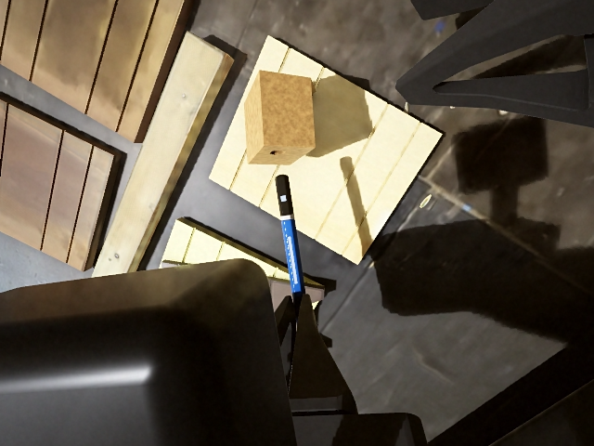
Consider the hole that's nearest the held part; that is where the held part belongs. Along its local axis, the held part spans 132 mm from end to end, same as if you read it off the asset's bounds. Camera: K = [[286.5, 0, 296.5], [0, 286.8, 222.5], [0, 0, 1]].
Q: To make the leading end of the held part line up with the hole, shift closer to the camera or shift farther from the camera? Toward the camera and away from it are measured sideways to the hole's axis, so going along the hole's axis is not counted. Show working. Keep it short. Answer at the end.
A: Leading end at [281, 174], hole at [277, 152]
Gap along the axis ≈ 11.6 mm
Pushed straight in, it lands at [279, 154]
Its miss has a component of 1.7 px farther from the camera
Scale that way ≈ 0.49 px/mm
Offset = 1.7 / 0.49 = 3.5 mm
=> Closer
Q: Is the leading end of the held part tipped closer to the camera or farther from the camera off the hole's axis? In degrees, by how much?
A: Closer, 5°
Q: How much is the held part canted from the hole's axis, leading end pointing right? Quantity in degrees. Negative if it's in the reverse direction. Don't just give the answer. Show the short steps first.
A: Leading end at [281, 174]
50 mm back along its center line: [294, 261]
If it were straight, that would be at [286, 263]
The difference has a component of 7.7 px right
At about 1.76 px/mm, that's 7.7 / 1.76 = 4.4 mm
Its rear end leans asin(4.4 / 50) = 5° that way, so its leading end points left
=> -5
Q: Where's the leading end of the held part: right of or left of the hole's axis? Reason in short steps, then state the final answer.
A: Leading end at [281, 174], hole at [277, 152]
Gap along the axis ≈ 11.6 mm
Pushed straight in, it lands at [279, 154]
Its miss has a component of 2.2 px right
Scale that way ≈ 1.79 px/mm
Offset = 2.2 / 1.79 = 1.2 mm
=> Right
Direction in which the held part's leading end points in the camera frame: [-0.15, -0.99, -0.07]
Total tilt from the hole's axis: 7°
